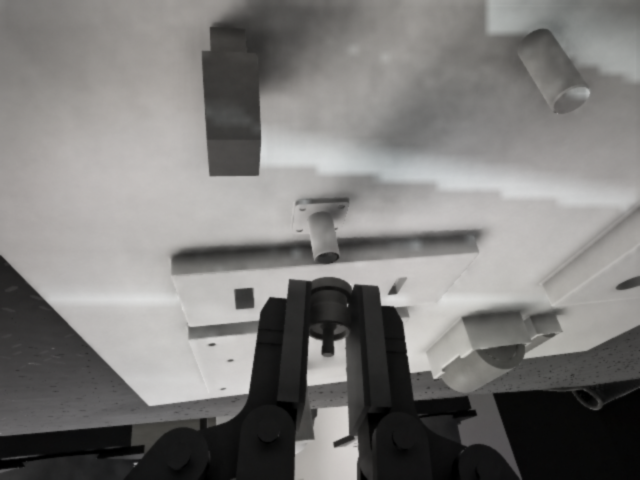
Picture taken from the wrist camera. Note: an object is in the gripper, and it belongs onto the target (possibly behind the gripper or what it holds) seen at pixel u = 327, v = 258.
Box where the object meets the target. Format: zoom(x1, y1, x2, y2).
zoom(240, 220, 410, 390)
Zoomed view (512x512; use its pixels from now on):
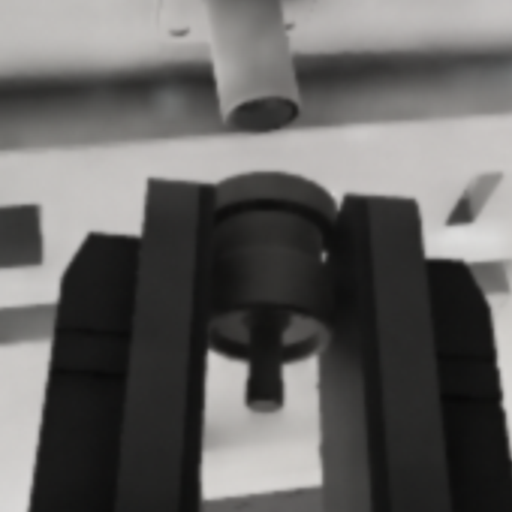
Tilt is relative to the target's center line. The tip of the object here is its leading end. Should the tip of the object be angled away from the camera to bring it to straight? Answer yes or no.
no
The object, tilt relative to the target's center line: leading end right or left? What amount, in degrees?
9.5 deg right
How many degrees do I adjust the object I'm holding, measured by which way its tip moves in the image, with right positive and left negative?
-9.5°
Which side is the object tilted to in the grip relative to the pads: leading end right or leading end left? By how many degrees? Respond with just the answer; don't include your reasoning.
0.2 deg right
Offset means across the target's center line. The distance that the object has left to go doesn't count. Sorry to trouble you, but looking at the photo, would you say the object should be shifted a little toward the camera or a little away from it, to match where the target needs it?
toward
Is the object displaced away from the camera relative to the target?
Yes
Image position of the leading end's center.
(267,207)
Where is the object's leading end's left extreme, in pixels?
(198,209)
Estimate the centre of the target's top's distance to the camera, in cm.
13.7 cm
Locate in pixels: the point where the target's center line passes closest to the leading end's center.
(273,177)
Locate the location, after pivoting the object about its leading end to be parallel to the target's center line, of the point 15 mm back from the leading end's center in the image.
(292,342)
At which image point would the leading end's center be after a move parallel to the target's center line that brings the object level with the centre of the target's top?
(257,146)
